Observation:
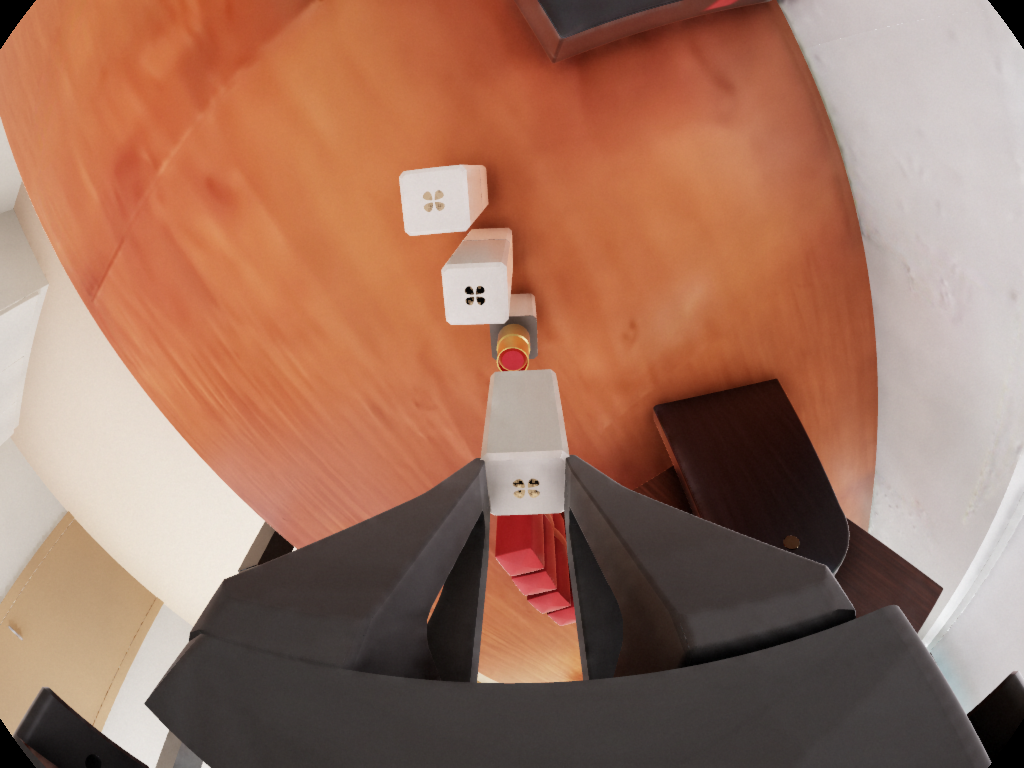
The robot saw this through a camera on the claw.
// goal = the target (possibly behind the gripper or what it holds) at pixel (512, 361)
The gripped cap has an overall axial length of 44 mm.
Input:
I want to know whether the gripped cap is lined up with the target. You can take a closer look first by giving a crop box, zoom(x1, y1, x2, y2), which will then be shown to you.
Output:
zoom(390, 280, 590, 480)
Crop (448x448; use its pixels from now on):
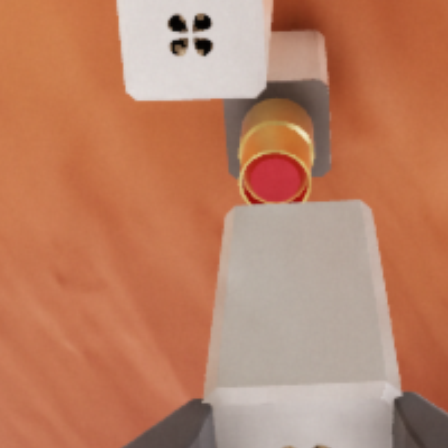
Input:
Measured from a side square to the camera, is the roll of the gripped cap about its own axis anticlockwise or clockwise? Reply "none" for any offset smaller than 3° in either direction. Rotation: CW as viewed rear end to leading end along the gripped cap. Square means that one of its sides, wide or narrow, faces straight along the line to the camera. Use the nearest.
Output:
none
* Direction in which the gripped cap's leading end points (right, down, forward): [0.01, -0.48, 0.88]
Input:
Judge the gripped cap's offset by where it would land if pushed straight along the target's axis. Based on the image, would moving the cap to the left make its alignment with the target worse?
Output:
No
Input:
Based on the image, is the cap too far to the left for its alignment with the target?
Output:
No
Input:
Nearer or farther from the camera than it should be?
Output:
nearer
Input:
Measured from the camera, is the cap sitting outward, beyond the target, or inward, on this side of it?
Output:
Inward
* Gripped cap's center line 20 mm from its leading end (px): (302, 343)
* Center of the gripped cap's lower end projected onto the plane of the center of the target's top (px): (300, 172)
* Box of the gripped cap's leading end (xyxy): [223, 199, 372, 328]
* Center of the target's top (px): (274, 183)
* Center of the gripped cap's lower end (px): (301, 266)
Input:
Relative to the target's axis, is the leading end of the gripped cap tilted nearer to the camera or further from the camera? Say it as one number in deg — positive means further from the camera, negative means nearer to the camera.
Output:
0.9
